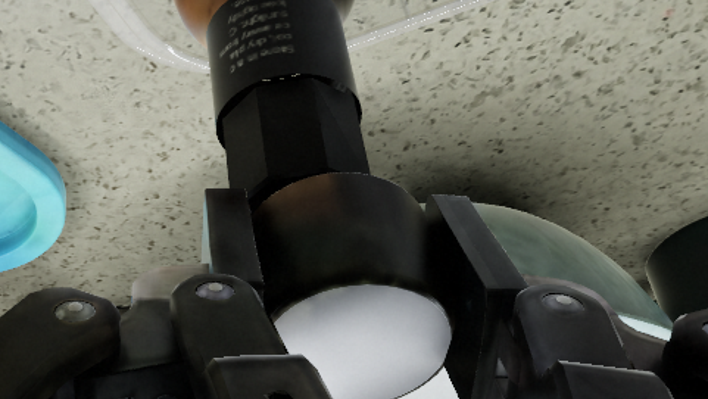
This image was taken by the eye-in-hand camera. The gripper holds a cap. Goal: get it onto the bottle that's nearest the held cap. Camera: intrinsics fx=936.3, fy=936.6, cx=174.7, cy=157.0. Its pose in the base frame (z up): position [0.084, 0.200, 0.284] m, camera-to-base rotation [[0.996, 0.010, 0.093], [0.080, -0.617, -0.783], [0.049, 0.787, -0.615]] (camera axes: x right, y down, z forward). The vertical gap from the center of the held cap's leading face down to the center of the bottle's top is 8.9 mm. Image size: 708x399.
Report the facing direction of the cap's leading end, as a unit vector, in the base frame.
[0.07, -0.21, -0.98]

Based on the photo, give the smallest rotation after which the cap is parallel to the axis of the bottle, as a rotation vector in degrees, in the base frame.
[12, 4, 0]

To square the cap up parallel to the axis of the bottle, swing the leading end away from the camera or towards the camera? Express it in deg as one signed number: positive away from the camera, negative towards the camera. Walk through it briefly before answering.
If it were straight, the cap would be seen about 58° from end-on
It's seen about 45° from end-on
Its tail end leans 58 - 45 = 13° towards the camera, so its leading end points away from the camera
=> -13

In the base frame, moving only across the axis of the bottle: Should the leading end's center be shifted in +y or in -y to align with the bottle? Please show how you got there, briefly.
Move right ≈ -4.6 mm, along [0.96, 0.29, 0.00]
Move away from the camera ≈ 2.4 mm, along [0.29, -0.96, 0.00]
y: -4.6 × 0.29 + 2.4 × -0.96 = -3.6 mm
=> -y

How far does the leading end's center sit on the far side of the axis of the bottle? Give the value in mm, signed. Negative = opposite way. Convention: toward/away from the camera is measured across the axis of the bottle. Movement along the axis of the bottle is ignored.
-2.4

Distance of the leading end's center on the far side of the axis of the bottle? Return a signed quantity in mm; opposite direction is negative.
-2.4

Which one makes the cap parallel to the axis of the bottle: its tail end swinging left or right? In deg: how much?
0 degrees

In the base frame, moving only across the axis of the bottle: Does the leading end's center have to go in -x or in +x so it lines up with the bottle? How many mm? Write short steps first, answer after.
Move right ≈ -4.6 mm, along [0.96, 0.29, 0.00]
Move away from the camera ≈ 2.4 mm, along [0.29, -0.96, 0.00]
x: -4.6 × 0.96 + 2.4 × 0.29 = -3.7 mm
=> 3.7 mm -x

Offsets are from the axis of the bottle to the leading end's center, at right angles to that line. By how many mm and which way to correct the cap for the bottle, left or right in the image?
4.6 mm left

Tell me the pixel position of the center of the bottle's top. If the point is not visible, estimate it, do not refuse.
[303, 212]

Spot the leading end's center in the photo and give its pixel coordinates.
[333, 241]

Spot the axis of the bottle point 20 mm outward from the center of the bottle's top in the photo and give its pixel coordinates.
[318, 305]

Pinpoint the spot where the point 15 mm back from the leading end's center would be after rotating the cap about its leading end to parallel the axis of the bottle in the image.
[347, 315]

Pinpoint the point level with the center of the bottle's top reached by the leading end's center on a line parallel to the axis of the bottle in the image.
[326, 201]

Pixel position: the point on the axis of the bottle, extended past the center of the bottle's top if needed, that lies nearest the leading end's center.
[310, 252]
